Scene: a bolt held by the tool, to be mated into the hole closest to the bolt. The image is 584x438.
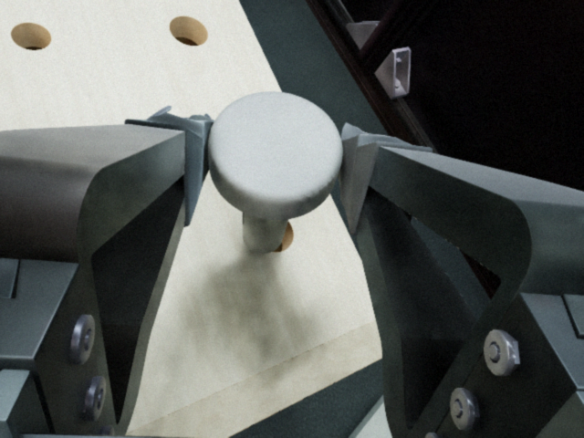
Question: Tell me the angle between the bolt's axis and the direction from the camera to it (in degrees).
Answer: 25
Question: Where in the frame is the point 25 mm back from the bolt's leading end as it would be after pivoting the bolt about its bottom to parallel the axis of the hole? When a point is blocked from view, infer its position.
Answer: [287, 205]
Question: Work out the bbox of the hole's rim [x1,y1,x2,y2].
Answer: [253, 212, 293, 252]
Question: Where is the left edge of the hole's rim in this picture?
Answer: [253, 228]
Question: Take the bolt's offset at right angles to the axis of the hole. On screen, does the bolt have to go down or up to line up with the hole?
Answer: Up
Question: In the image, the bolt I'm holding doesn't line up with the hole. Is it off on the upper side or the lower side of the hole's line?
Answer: lower
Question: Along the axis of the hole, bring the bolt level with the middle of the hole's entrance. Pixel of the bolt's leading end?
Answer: [260, 237]
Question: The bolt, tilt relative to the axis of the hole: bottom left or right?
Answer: Right
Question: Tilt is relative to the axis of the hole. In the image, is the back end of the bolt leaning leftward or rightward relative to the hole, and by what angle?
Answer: Leftward, 14°
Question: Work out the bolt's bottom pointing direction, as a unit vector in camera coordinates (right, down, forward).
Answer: [-0.12, 0.46, 0.88]
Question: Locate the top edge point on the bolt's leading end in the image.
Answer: [263, 217]
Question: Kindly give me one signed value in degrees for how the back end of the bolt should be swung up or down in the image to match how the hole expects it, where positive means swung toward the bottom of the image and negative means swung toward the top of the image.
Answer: +2°
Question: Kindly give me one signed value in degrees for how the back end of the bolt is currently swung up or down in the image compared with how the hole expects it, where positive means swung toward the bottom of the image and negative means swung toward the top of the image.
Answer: -2°
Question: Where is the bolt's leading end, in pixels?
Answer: [262, 235]
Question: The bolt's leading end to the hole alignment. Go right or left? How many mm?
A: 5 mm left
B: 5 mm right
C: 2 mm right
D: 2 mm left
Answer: B
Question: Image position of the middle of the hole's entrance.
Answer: [273, 232]
